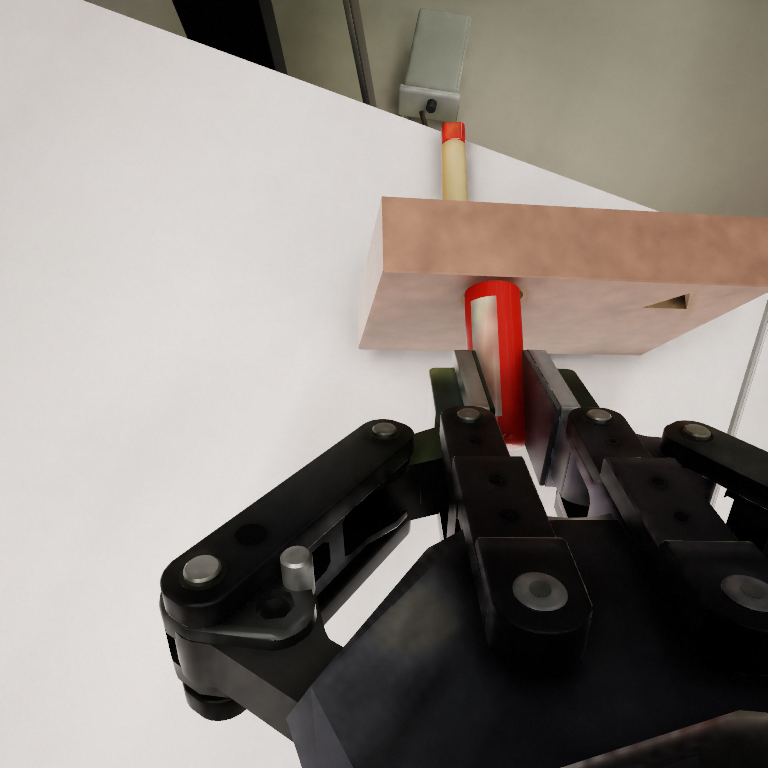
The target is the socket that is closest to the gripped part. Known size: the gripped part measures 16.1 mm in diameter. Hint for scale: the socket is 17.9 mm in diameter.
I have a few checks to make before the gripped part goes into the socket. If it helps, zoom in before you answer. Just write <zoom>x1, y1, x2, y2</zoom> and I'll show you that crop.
<zoom>410, 170, 640, 400</zoom>
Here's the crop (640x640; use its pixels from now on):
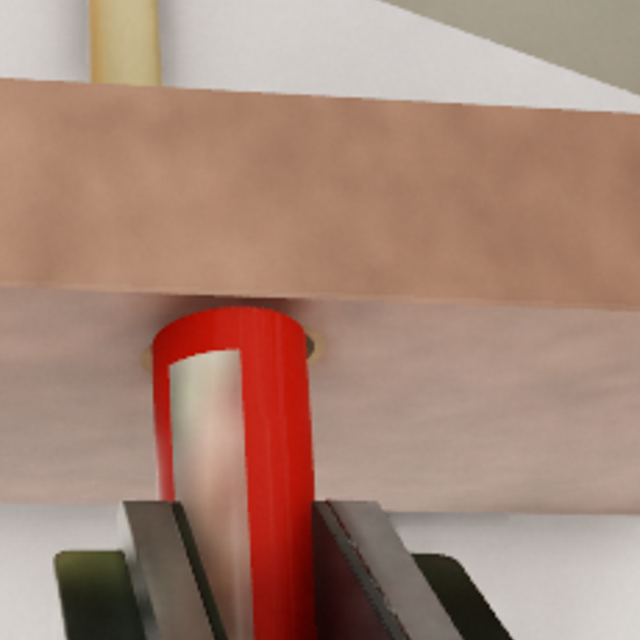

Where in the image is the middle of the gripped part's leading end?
[227, 339]

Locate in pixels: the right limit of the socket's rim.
[315, 346]

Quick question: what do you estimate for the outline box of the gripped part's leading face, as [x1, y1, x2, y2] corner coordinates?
[151, 305, 305, 371]

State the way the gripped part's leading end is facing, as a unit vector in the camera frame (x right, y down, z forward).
[0.01, -0.96, 0.29]

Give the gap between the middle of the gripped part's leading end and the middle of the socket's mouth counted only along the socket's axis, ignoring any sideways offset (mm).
1.7 mm

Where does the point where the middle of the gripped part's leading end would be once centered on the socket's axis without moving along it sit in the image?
[232, 368]

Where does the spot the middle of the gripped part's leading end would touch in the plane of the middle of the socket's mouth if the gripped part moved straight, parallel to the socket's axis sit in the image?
[226, 325]

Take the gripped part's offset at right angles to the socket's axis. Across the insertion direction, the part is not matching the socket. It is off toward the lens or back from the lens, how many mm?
Toward the lens, 8.7 mm.

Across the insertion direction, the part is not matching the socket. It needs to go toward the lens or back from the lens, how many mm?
Back from the lens, 8.7 mm.

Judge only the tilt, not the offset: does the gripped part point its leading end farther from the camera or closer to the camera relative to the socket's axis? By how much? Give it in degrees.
farther, 4.1°

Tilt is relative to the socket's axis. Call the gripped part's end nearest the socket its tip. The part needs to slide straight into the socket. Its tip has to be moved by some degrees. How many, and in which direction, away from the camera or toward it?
4.1 degrees, toward the camera.

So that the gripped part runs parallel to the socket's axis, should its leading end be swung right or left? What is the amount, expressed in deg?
left, 0.6°
